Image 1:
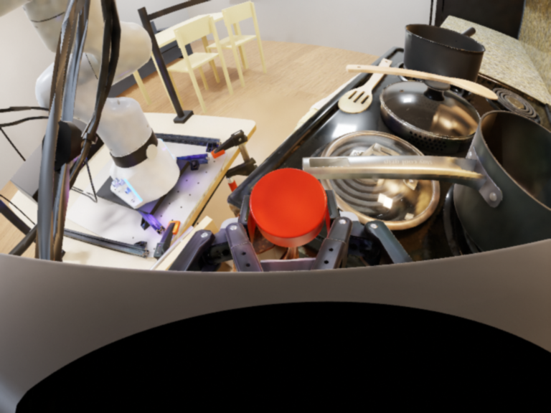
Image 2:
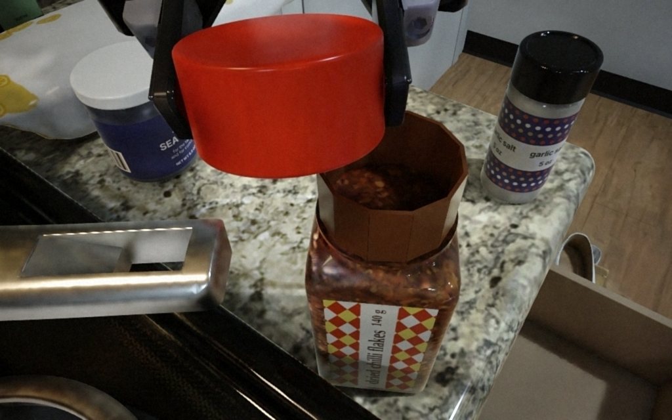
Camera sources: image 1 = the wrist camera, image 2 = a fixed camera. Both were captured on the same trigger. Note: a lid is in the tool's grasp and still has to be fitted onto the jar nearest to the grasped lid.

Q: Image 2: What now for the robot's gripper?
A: Tilt the lid's back end 2 deg to the right and 16 deg nearer to the camera, pivoting on its lower end. Shift the lid 31 mm to the right and 3 mm further from the camera. Then push it straight on.
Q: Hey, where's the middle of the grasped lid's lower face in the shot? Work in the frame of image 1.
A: [290, 214]
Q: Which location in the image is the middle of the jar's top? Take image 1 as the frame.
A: [255, 229]
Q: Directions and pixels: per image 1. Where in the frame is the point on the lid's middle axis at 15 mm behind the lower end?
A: [289, 207]
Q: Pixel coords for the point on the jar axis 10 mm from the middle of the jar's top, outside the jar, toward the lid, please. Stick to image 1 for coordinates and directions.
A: [252, 222]
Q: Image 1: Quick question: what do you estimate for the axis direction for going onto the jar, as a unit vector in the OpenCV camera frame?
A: [0.14, 0.61, 0.78]
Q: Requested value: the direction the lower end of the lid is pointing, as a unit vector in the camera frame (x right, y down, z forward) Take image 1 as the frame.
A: [0.11, 0.37, 0.92]
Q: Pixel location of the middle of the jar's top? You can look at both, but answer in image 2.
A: [391, 156]
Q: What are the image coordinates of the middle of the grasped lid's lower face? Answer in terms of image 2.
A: [291, 134]
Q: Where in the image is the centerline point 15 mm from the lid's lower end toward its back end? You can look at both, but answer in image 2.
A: [284, 85]
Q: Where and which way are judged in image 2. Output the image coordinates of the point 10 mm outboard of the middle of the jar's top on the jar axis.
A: [393, 132]
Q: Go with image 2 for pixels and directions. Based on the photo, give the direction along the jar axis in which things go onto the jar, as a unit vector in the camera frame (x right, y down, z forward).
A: [0.03, 0.63, 0.77]
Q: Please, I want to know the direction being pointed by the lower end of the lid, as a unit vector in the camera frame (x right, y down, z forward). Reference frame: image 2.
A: [0.07, 0.82, 0.57]
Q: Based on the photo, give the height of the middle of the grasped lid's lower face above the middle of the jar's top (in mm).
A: 13
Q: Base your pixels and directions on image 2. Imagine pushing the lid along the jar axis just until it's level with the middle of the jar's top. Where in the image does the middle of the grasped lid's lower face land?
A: [295, 166]
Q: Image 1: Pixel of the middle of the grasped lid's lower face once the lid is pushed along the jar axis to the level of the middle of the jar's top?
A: [291, 223]
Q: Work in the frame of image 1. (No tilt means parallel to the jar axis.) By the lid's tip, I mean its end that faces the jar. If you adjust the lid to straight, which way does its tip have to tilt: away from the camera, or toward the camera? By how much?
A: Toward the camera, 16 degrees
